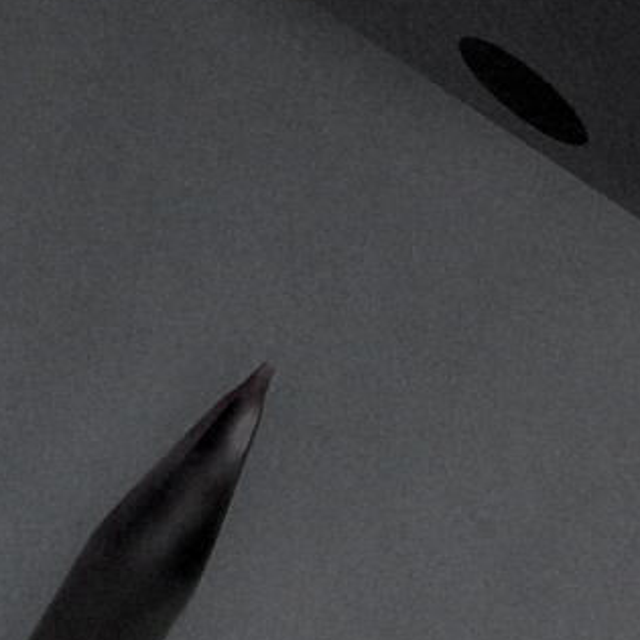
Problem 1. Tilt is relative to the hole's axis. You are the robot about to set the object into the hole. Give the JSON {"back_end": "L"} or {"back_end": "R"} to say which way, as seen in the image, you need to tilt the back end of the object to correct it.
{"back_end": "L"}

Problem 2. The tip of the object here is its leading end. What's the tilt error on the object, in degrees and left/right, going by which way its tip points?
8.5° left

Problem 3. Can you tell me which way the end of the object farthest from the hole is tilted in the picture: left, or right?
Right

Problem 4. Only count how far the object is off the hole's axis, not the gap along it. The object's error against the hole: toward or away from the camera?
Away

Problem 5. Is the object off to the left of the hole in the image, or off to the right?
It's off to the left.

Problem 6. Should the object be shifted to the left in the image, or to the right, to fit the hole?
It should be shifted to the right.
